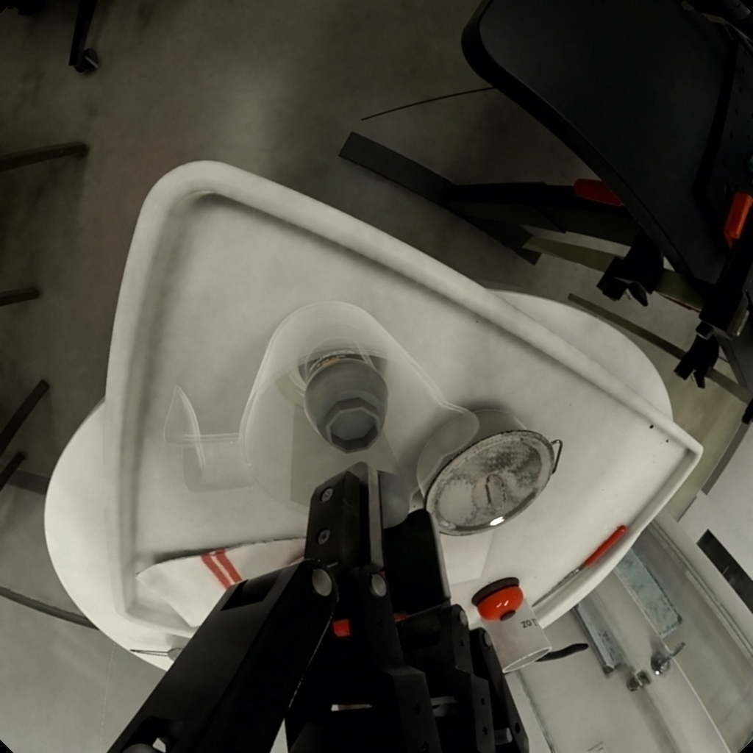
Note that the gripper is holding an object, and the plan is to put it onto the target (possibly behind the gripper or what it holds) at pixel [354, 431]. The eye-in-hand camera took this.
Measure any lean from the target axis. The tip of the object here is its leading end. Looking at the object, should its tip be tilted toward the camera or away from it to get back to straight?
away
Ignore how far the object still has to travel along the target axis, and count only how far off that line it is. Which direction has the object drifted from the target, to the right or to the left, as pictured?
It has drifted to the right.
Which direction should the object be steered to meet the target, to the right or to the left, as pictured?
It should be steered to the left.
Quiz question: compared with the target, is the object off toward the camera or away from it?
Away from it
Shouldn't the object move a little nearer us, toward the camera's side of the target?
Yes
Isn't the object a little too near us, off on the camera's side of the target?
No
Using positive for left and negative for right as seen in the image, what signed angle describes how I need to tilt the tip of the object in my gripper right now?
19°
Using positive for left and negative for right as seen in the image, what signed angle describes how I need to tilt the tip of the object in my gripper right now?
19°
